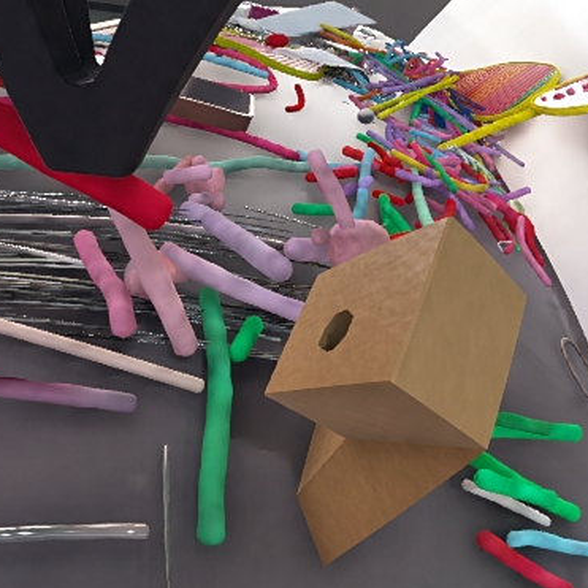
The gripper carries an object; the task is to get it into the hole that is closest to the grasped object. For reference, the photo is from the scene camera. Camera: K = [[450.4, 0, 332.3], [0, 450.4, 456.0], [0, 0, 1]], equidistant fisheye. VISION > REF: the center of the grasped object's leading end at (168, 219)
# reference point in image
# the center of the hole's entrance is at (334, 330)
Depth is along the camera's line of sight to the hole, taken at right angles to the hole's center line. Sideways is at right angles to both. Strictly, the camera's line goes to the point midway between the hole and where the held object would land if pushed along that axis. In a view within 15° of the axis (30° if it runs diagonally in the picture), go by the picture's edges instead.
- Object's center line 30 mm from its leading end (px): (19, 129)
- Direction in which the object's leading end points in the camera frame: [0.71, 0.40, 0.58]
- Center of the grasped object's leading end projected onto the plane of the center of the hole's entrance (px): (335, 323)
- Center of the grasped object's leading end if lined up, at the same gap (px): (163, 226)
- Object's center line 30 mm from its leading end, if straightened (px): (15, 140)

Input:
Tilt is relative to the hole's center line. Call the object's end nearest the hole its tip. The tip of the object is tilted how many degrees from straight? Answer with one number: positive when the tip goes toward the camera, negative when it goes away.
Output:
-3°

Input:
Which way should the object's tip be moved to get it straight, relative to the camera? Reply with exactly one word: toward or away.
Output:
toward

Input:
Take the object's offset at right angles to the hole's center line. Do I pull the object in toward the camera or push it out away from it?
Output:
Pull it in toward the camera, 1.6 mm.

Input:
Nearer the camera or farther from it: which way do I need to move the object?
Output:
Nearer the camera.

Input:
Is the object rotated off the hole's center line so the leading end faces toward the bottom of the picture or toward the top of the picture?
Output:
Down
